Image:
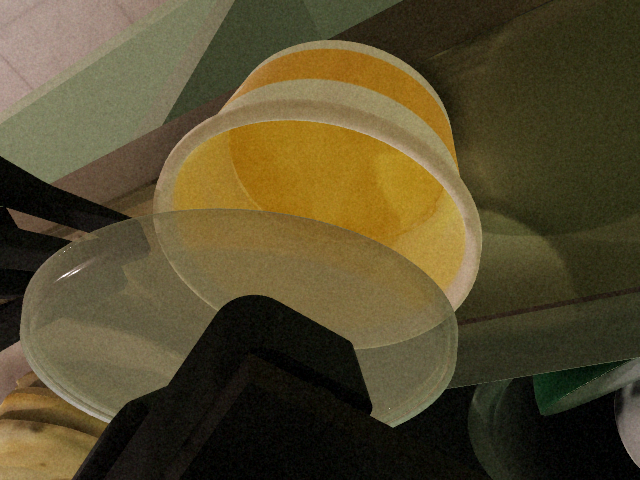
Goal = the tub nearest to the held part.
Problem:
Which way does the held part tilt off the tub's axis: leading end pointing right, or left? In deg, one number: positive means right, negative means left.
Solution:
-11
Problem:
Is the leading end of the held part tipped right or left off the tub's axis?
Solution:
left
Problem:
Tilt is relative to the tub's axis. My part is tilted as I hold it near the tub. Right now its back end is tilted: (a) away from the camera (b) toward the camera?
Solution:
a
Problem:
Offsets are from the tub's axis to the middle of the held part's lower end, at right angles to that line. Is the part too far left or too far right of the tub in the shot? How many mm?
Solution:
Left, 11.2 mm
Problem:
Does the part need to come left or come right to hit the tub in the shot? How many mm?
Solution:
Right, 11.2 mm
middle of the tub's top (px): (311,249)
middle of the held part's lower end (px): (244,345)
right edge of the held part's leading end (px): (444,367)
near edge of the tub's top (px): (353,118)
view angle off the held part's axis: 60 degrees
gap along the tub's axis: 41.0 mm
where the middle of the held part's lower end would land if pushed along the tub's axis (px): (277,242)
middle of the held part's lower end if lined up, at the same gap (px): (284,354)
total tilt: 11 degrees
